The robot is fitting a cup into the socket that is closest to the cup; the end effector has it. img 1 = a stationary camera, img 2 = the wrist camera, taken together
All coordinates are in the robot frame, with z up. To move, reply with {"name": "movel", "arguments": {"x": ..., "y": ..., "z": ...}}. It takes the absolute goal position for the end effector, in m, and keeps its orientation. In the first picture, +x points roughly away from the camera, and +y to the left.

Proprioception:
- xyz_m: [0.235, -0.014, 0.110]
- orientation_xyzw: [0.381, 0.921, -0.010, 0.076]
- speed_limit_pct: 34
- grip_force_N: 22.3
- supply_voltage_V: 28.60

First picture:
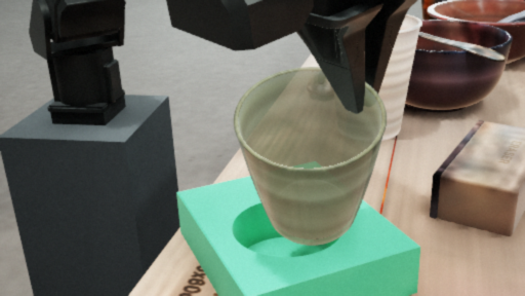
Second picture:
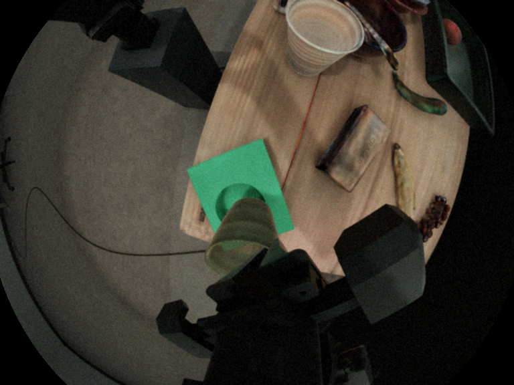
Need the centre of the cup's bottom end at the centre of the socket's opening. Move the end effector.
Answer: {"name": "movel", "arguments": {"x": 0.235, "y": 0.001, "z": 0.099}}
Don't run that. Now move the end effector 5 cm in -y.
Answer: {"name": "movel", "arguments": {"x": 0.235, "y": -0.064, "z": 0.110}}
